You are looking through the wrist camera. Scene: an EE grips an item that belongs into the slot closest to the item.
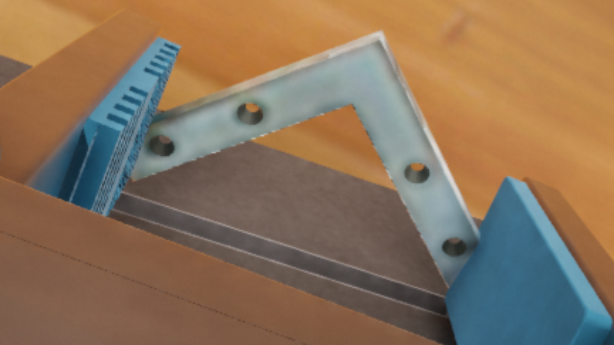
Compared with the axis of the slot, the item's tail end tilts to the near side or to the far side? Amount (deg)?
5 degrees to the near side
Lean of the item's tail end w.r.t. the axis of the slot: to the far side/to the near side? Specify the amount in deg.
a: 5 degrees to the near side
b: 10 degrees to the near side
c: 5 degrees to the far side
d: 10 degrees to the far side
a
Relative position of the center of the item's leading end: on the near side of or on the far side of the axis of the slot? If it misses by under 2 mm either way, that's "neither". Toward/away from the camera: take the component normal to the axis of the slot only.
neither
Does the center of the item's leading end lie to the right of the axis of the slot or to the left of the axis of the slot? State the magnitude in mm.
0 mm
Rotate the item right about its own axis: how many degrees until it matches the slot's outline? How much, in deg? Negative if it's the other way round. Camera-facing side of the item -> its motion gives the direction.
1
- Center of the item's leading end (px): (295, 233)
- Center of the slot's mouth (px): (288, 255)
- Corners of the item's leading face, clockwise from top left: (128, 171), (455, 282), (455, 291), (125, 179)
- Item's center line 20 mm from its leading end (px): (341, 126)
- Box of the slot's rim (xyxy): [107, 190, 454, 318]
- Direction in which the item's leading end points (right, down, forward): [-0.35, 0.74, 0.57]
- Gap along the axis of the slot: 4 mm
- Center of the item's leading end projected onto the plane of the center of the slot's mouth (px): (285, 255)
